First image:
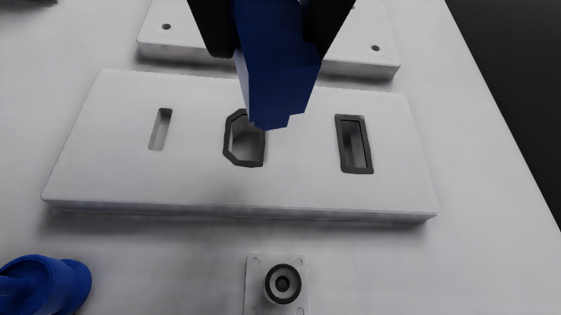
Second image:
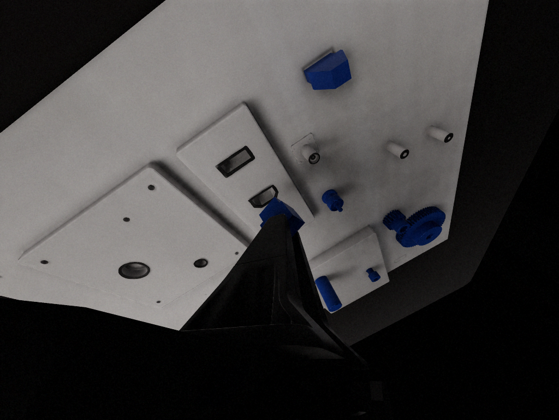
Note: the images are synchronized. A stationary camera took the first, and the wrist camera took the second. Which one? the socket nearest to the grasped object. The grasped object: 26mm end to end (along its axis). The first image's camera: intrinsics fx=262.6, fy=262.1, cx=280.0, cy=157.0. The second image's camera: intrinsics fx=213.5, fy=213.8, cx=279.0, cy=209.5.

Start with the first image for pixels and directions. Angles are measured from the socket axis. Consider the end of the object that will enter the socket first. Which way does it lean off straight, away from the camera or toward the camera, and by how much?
Away from the camera, 8°
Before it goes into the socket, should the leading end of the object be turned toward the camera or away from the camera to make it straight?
toward
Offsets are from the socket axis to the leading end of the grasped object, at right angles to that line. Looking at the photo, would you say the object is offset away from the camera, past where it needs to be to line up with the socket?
No
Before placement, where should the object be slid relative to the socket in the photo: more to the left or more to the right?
It should be slid more to the left.
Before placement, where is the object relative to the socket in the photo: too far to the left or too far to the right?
It's too far to the right.
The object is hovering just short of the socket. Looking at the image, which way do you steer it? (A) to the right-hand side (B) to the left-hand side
B
